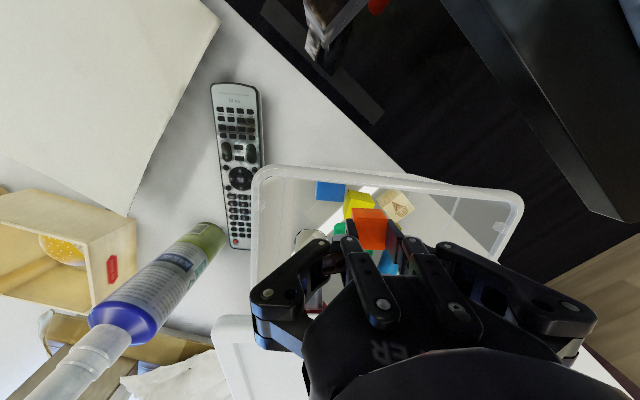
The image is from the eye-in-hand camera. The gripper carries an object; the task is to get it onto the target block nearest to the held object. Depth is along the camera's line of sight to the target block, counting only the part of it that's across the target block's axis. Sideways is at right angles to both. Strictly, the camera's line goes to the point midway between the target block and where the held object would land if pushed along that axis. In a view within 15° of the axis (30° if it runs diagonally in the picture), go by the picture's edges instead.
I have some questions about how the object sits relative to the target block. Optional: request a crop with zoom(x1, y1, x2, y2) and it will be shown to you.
zoom(320, 160, 420, 260)
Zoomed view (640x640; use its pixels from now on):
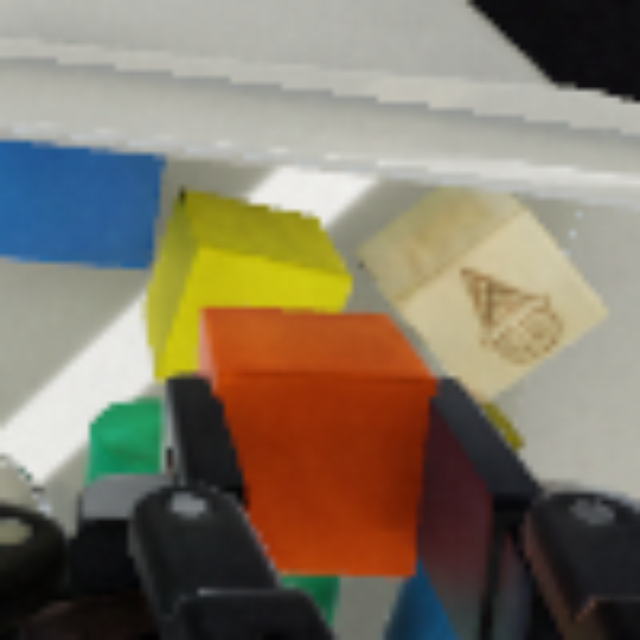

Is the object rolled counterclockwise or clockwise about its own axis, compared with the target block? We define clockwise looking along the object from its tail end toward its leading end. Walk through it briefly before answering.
Across its leading end, its midline runs from [193, 394] to [379, 401]
Matched to the target block, that would run from [196, 377] to [375, 419]
So it's rolled about 12° counterclockwise
=> counterclockwise

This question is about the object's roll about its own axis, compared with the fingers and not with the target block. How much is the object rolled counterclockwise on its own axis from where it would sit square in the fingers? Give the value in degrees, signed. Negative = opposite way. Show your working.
Across its leading end, its midline runs from [193, 394] to [379, 401]
Square in the fingers, that would run from [193, 396] to [379, 399]
So it's rolled about 1° clockwise
=> -1

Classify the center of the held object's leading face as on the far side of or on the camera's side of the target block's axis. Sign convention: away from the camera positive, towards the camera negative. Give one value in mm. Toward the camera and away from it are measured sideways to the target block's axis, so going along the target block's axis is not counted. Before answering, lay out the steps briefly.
Leading end at [286, 398], target block at [254, 332]
Gap along the axis ≈ 40.0 mm
Pushed straight on, it lands at [239, 293]
Its miss has a component of 41.7 px towards the camera
Scale that way ≈ 4.76 px/mm
Offset = 41.7 / 4.76 = 8.8 mm
=> -8.8

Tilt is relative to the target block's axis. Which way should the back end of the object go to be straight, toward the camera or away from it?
Away from the camera, by 7°.

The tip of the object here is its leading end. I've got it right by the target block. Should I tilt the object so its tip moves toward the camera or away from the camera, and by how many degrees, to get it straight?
Tip toward the camera, 7°
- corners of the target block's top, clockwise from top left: [198, 244], [357, 278], [306, 415], [154, 384]
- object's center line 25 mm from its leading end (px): [319, 468]
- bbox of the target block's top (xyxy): [154, 244, 357, 415]
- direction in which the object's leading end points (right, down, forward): [0.05, -0.27, 0.96]
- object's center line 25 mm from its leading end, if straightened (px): [326, 488]
